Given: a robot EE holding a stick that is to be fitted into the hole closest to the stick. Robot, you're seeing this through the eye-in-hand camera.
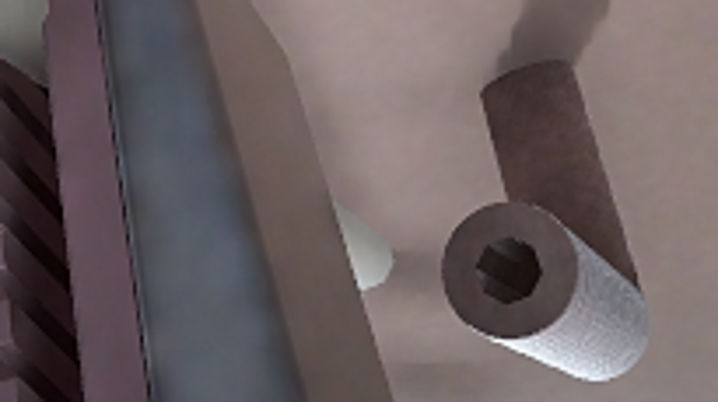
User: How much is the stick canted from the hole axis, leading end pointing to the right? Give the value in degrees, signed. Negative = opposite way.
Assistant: 1.6

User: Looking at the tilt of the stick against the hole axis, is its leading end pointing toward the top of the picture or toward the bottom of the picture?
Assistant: down
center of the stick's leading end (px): (365, 260)
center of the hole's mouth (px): (508, 270)
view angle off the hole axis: 11.0°
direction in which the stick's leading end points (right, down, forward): [0.28, 0.33, 0.90]

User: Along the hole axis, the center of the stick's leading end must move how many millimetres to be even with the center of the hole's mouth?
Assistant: Can't tell exactly from nearly end-on: probably 0 to 16 mm. A look from the side would help.
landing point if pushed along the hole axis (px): (382, 268)
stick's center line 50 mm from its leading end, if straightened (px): (172, 167)
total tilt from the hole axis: 4.2°
